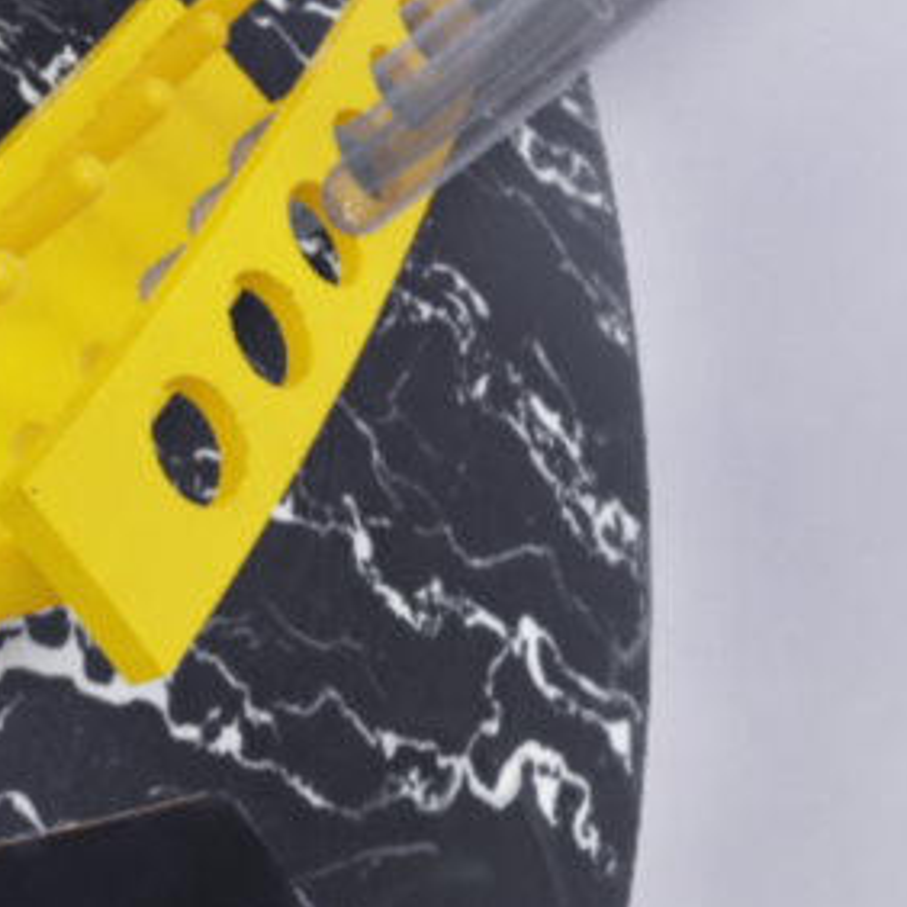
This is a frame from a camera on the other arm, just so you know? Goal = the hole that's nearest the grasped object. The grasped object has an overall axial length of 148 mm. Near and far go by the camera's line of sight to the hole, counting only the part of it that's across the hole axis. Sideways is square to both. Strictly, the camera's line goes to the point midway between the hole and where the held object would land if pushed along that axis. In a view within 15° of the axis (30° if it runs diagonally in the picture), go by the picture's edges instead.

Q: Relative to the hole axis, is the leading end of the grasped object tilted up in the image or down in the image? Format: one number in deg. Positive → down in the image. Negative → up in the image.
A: 2

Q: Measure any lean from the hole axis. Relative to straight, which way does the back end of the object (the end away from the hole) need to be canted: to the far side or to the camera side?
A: Far side

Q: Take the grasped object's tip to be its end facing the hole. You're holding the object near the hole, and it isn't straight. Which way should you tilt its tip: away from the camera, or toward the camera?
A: toward

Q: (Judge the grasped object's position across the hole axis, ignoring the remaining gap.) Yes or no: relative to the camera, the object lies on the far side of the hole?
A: Yes

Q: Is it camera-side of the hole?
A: No.

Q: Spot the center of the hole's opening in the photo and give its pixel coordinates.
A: [326, 233]

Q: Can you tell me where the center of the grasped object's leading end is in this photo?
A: [332, 214]

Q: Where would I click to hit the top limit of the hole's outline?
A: [298, 182]

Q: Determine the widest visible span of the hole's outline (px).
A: 114

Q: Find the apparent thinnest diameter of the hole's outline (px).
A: 59

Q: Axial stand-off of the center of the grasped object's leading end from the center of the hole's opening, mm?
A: 1.7 mm

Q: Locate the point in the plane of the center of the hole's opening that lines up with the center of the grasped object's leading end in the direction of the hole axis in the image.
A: [327, 218]
